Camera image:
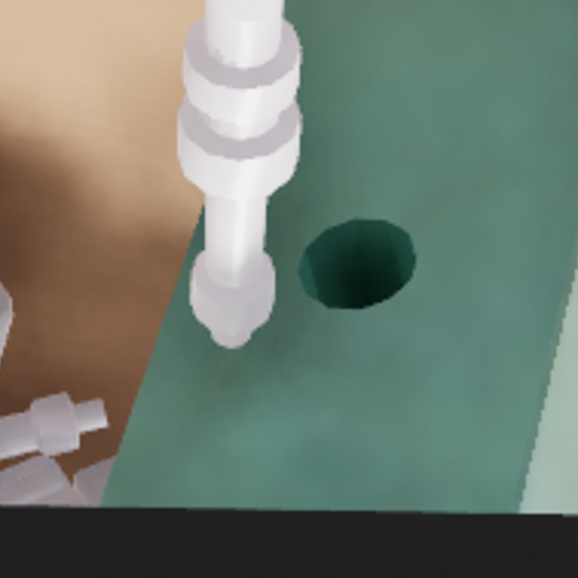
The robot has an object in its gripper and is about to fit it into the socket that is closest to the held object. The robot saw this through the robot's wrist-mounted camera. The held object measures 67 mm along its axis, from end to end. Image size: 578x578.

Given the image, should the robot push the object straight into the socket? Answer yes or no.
No. Swing the object's back end 12° to the left and 6° further from the camera, pivoting on its leading end. Move the object 0.0077 m to the right and 0.0051 m further from the camera. Then push it straight in.
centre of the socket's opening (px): (357, 263)
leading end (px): (231, 331)
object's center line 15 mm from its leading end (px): (238, 147)
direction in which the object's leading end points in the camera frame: [-0.03, 0.74, 0.67]
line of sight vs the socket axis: 44°
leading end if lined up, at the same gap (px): (347, 225)
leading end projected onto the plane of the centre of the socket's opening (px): (243, 369)
